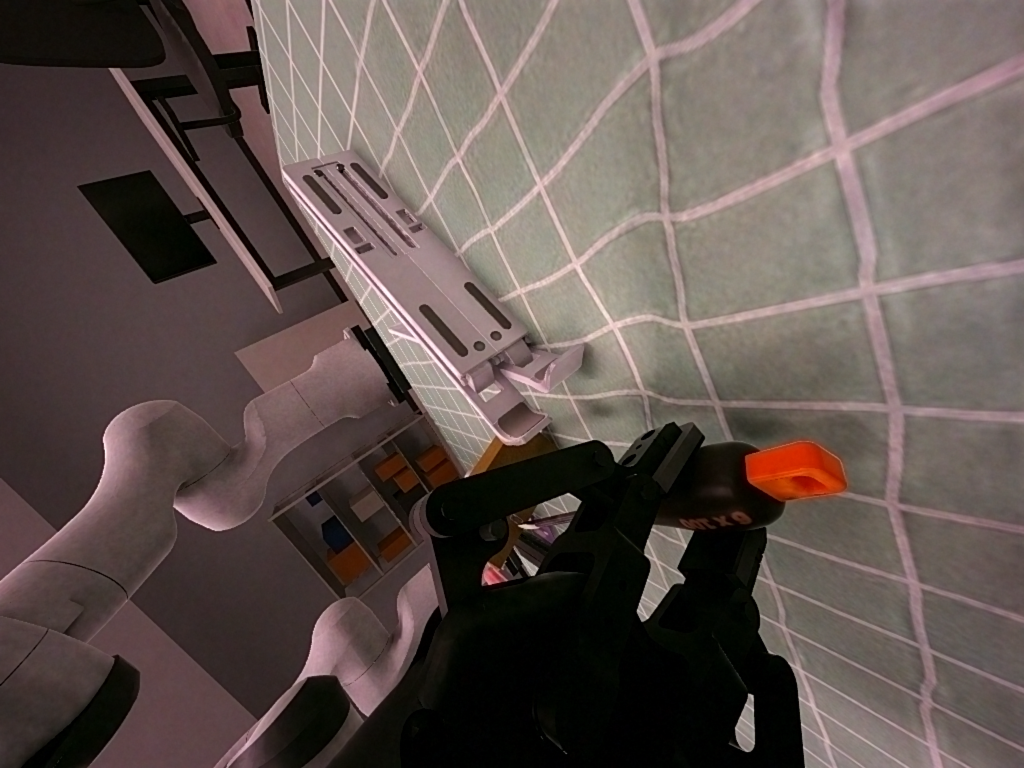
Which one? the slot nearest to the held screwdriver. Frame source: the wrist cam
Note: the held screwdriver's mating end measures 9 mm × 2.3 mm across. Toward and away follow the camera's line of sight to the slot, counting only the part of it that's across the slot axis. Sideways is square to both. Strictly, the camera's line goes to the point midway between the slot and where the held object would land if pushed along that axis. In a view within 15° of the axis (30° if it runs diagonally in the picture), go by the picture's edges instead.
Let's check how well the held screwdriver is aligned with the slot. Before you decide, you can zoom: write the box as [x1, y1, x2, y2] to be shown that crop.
[480, 480, 580, 580]
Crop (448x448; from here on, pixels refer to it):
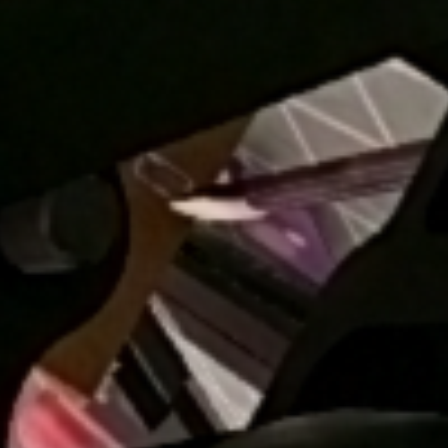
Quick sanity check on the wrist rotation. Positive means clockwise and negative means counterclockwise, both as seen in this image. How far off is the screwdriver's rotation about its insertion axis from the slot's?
-10°
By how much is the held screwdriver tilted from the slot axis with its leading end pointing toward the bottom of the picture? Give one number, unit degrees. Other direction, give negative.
17
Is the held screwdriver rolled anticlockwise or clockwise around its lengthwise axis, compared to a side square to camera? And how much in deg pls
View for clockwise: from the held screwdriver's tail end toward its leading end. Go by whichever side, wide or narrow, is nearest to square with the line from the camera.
28° clockwise
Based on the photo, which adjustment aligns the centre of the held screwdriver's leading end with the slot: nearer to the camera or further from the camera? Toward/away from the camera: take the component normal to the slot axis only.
Nearer
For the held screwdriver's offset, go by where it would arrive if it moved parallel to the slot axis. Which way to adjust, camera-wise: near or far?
Near.
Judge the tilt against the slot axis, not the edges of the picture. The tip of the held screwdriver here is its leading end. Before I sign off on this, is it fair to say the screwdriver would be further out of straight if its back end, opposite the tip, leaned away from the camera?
No
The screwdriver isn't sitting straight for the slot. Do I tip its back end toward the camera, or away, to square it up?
Away
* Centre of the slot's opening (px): (163, 177)
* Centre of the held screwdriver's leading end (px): (186, 210)
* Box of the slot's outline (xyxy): [135, 150, 190, 202]
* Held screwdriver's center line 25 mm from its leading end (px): (258, 195)
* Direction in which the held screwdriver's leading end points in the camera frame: [-0.42, 0.42, 0.80]
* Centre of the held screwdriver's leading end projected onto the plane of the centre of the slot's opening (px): (164, 196)
